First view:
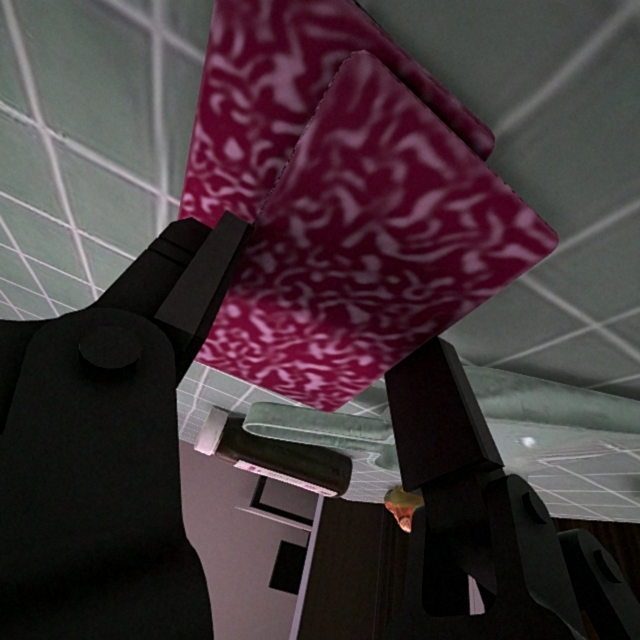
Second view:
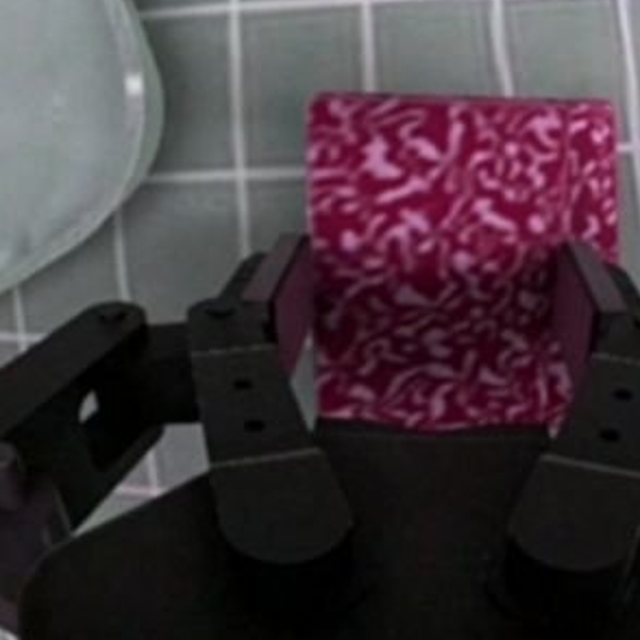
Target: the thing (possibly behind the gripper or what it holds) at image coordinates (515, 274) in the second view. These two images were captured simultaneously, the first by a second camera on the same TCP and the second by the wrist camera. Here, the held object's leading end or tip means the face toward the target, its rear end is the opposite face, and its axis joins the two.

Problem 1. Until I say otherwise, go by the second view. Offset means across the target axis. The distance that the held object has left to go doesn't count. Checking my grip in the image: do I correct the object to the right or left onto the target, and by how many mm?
Right, 22.3 mm

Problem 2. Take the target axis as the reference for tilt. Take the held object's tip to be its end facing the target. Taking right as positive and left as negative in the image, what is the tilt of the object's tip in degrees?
4°

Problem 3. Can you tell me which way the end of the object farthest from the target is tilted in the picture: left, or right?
Left

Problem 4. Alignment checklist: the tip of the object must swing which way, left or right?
left

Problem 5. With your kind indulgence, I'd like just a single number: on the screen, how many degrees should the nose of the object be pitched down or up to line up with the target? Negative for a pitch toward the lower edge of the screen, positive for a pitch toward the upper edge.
-16°

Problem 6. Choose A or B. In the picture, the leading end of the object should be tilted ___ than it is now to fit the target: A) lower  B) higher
A
